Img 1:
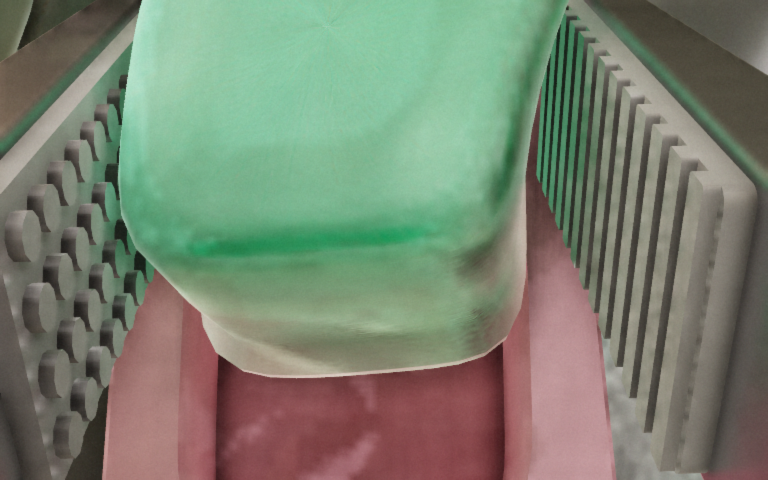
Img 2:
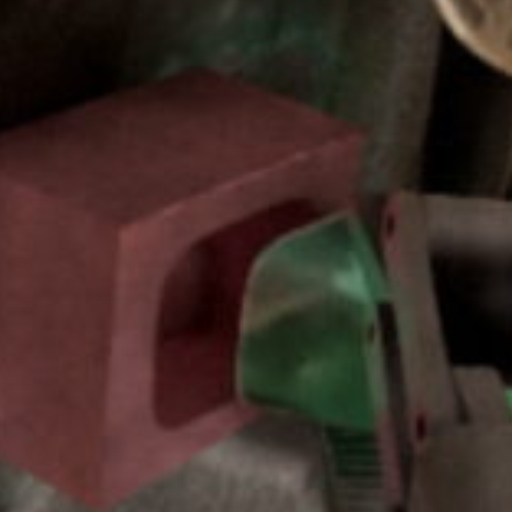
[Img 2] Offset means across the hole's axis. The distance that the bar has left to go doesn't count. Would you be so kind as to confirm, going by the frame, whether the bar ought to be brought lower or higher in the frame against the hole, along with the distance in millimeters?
Lower, 8.6 mm
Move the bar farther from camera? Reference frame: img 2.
No
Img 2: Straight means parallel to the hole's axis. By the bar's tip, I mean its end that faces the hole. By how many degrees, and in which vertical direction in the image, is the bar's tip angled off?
1.7° up
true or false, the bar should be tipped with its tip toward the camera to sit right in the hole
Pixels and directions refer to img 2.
true
